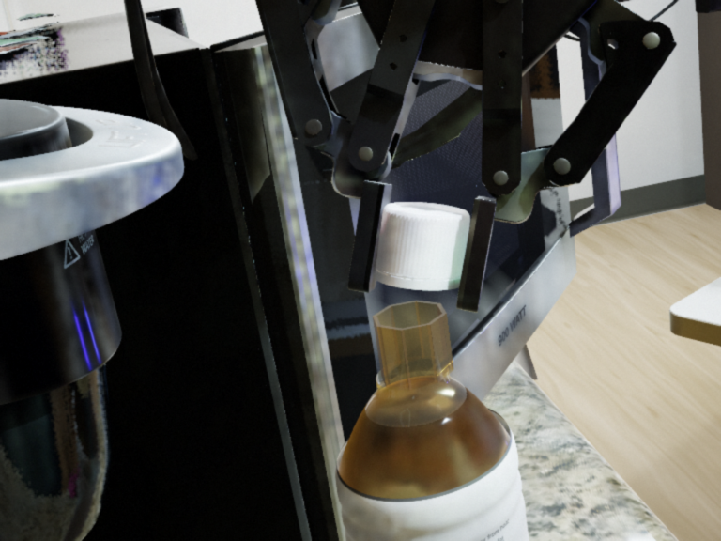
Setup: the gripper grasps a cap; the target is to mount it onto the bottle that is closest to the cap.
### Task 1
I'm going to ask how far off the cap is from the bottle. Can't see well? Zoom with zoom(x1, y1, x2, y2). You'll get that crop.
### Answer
zoom(370, 190, 550, 370)
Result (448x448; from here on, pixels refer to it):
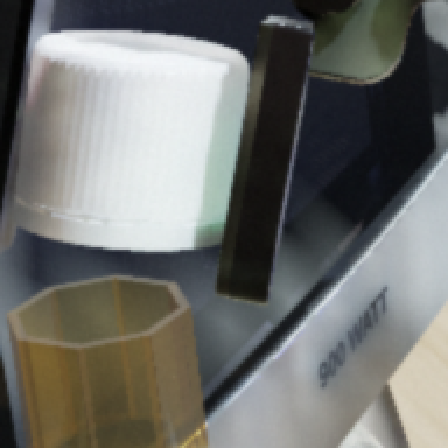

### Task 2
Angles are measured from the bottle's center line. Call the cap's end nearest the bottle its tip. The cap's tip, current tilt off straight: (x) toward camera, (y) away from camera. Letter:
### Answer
x

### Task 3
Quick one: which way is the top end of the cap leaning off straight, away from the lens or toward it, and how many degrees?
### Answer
Away from the lens, 7°

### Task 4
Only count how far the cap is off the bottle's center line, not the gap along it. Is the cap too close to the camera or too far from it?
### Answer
Too far

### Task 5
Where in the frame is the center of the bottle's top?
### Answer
(97, 309)

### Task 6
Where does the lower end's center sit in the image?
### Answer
(123, 225)

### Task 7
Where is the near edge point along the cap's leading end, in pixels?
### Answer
(130, 251)

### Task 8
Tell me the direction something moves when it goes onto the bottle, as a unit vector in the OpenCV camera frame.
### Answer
[0.15, 0.93, 0.32]

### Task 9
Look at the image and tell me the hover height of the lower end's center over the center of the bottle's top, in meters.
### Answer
0.0109 m

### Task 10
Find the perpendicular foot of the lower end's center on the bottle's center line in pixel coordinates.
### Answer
(86, 236)

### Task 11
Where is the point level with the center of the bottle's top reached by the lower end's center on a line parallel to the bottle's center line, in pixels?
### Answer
(133, 298)
